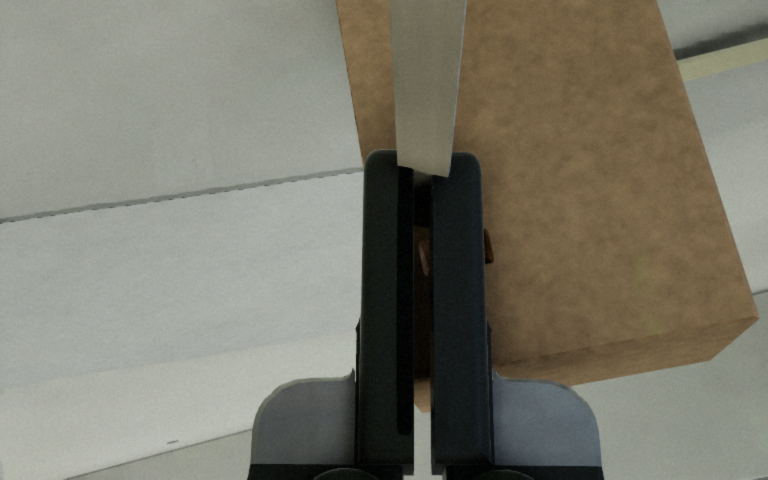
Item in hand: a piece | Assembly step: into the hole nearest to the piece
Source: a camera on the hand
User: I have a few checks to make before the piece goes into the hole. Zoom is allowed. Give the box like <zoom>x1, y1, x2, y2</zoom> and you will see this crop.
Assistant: <zoom>350, 90, 570, 310</zoom>
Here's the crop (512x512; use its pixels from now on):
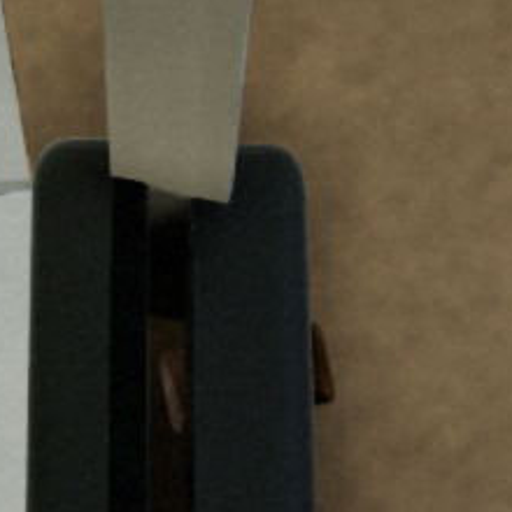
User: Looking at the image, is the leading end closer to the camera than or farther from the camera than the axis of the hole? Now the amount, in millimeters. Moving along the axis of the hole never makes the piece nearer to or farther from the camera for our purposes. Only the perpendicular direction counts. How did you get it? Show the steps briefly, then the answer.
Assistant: Leading end at [168, 310], hole at [246, 377]
Gap along the axis ≈ 4.8 mm
Pushed straight in, it lands at [176, 334]
Its miss has a component of 59.1 px farther from the camera
Scale that way ≈ 14.23 px/mm
Offset = 59.1 / 14.23 = 4.2 mm
Final answer: Farther, 4.2 mm
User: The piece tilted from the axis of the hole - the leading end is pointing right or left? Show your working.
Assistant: Leading end at [168, 310]
30 mm back along its center line: [174, 107]
If it were straight, that would be at [105, 107]
The difference has a component of 65.6 px right
At about 20.06 px/mm, that's 65.6 / 20.06 = 3.3 mm
Its back end leans asin(3.3 / 30) = 6° that way, so its leading end points left
Final answer: Left
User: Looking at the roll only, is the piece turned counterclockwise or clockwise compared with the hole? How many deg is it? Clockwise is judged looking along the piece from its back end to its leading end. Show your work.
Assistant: Across its leading end, its midline runs from [126, 301] to [210, 318]
Matched to the hole, that would run from [126, 317] to [211, 303]
So it's rolled about 22° clockwise
Final answer: Clockwise, 22°
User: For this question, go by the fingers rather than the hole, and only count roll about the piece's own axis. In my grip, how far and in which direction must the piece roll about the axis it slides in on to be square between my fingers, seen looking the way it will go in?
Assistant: 12° counterclockwise
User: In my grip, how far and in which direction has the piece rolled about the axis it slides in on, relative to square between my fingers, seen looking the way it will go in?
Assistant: 12° clockwise
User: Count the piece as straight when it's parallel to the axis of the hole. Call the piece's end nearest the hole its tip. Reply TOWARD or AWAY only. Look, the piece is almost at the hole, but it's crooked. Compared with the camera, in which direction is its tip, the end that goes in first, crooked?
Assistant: AWAY
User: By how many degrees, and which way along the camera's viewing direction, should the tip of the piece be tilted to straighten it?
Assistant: 2° toward the camera
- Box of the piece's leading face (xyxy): [124, 292, 212, 328]
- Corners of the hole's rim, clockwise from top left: [157, 353], [319, 321], [337, 401], [172, 433]
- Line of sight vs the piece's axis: 20°
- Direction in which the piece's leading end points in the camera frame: [0.03, 0.32, 0.95]
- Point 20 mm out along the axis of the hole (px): [222, 268]
